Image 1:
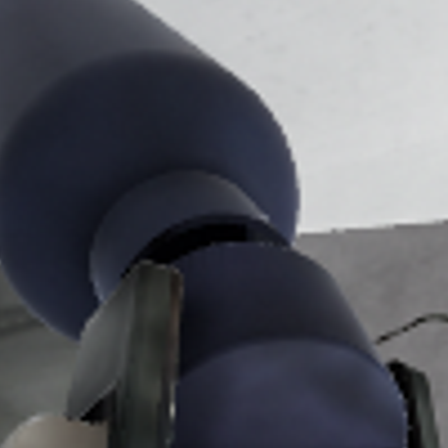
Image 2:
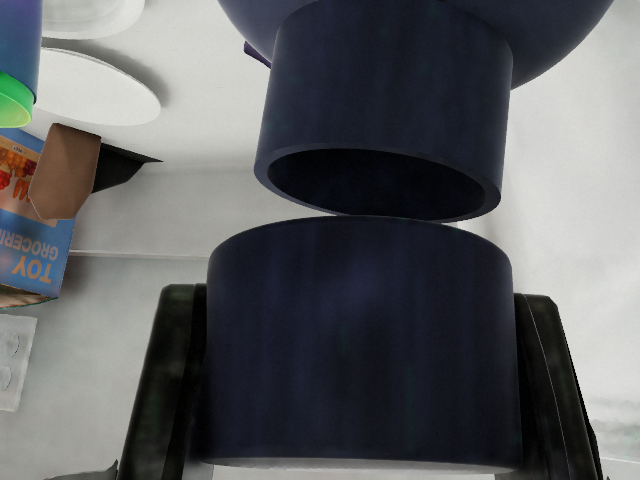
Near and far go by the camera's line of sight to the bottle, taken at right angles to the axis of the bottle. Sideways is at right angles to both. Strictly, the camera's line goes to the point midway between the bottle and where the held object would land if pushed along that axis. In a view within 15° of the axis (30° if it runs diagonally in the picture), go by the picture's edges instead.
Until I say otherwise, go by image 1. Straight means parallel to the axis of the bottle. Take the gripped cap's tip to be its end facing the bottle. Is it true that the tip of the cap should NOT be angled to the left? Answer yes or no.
no

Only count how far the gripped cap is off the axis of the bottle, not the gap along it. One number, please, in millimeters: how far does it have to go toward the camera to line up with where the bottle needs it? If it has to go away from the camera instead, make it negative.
+1.6 mm

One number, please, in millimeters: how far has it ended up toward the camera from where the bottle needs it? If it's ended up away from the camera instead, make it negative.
-1.6 mm

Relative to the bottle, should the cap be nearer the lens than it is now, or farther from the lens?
Nearer
